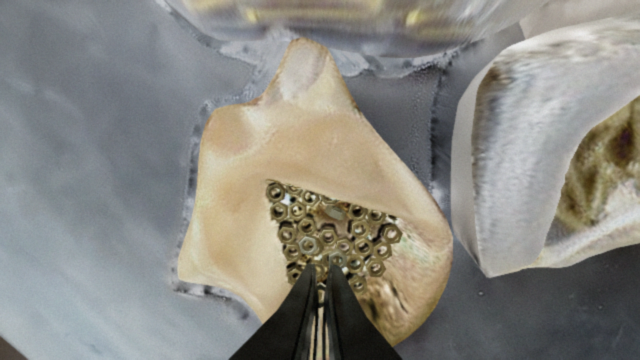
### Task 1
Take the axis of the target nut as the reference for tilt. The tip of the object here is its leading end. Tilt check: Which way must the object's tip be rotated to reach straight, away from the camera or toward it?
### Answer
The tip must be rotated 17° toward the camera.

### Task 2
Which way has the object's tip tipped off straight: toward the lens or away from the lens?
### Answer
Away from the lens, by 17°.

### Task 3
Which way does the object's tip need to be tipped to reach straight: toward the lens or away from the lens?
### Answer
Toward the lens, by 17°.

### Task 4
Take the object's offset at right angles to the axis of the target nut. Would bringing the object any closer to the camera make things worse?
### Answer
No

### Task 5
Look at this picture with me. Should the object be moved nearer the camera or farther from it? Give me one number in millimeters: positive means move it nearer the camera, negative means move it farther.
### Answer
+3.6 mm

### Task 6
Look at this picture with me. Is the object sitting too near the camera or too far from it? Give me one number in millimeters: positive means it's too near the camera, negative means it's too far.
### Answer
-3.6 mm

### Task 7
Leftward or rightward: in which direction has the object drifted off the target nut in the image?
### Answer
Rightward

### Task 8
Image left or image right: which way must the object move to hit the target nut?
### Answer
Image left
